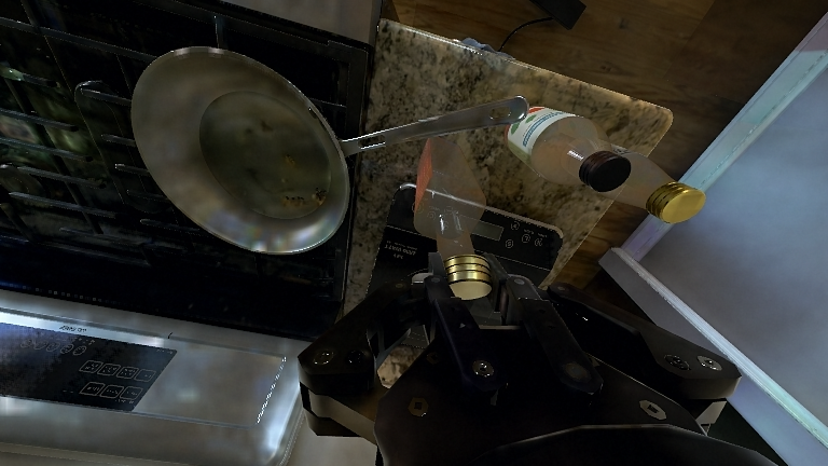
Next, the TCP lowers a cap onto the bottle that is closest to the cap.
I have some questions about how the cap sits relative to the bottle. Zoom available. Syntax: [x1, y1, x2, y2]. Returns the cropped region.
[390, 200, 500, 310]
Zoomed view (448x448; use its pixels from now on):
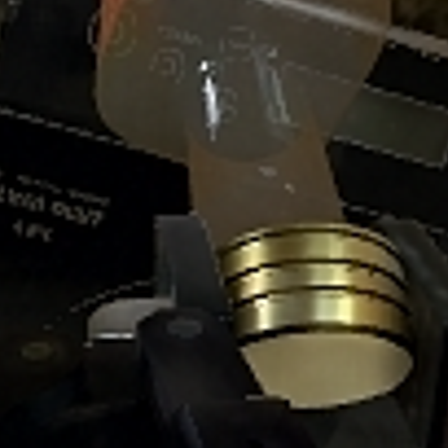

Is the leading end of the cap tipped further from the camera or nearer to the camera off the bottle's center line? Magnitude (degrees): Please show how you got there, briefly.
Leading end at [298, 271]
10 mm back along its center line: [306, 331]
If it were straight, that would be at [307, 316]
The difference has a component of 18.0 px further from the camera
At about 4.91 px/mm, that's 18.0 / 4.91 = 3.7 mm
Its back end leans asin(3.7 / 10) = 22° that way, so its leading end points nearer to the camera
So: nearer, 22°

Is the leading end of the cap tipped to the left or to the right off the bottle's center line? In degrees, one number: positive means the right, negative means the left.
4

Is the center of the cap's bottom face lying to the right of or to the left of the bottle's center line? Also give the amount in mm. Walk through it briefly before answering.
Leading end at [298, 271], bottle at [272, 250]
Gap along the axis ≈ 5.7 mm
Pushed straight on, it lands at [293, 248]
Its miss has a component of 22.0 px to the right
Scale that way ≈ 6.28 px/mm
Offset = 22.0 / 6.28 = 3.5 mm
So: right, 3.5 mm
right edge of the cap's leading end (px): [401, 261]
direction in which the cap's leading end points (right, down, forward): [0.01, -0.82, 0.58]
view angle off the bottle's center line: 40°
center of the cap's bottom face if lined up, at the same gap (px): [276, 274]
